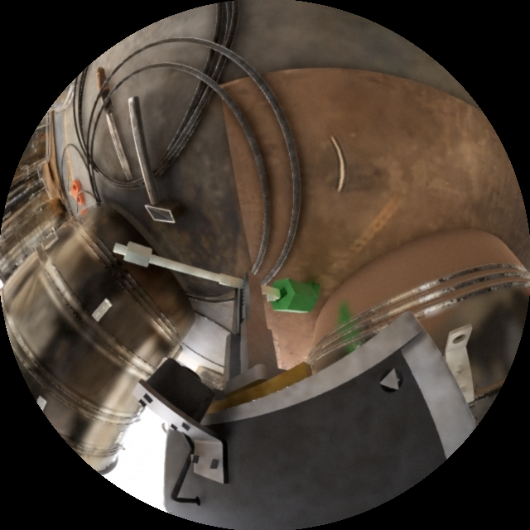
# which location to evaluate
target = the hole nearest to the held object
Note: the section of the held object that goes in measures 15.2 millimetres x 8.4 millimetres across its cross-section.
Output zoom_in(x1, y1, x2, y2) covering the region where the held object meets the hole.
zoom_in(220, 260, 320, 360)
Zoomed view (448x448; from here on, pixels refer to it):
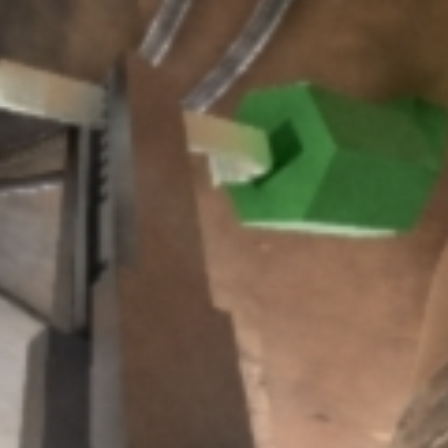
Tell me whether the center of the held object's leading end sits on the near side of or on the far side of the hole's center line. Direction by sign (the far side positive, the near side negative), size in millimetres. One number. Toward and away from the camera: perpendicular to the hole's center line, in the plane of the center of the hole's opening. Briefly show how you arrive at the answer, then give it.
Leading end at (252,161), hole at (272,154)
Gap along the axis ≈ 2.3 mm
Pushed straight in, it lands at (259,162)
Its miss has a component of 10.9 px to the far side
Scale that way ≈ 3.31 px/mm
Offset = 10.9 / 3.31 = 3.3 mm
So: 3.3
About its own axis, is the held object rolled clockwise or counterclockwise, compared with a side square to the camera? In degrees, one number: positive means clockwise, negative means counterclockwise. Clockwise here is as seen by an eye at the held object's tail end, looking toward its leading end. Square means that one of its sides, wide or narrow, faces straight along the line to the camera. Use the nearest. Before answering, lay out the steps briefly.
Across its leading end, its midline runs from (249,144) to (256,178)
Square to the camera, that would run from (256,143) to (248,179)
So it's rolled about 31° counterclockwise
So: -31
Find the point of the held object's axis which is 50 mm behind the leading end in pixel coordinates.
(74,120)
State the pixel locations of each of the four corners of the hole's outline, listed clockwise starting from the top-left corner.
(242,157), (289,117), (304,150), (255,190)
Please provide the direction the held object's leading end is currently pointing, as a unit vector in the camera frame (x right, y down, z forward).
[0.70, 0.26, 0.66]
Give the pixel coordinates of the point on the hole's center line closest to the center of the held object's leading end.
(265,152)
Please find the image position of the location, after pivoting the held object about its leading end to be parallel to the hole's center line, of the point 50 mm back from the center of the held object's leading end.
(74,124)
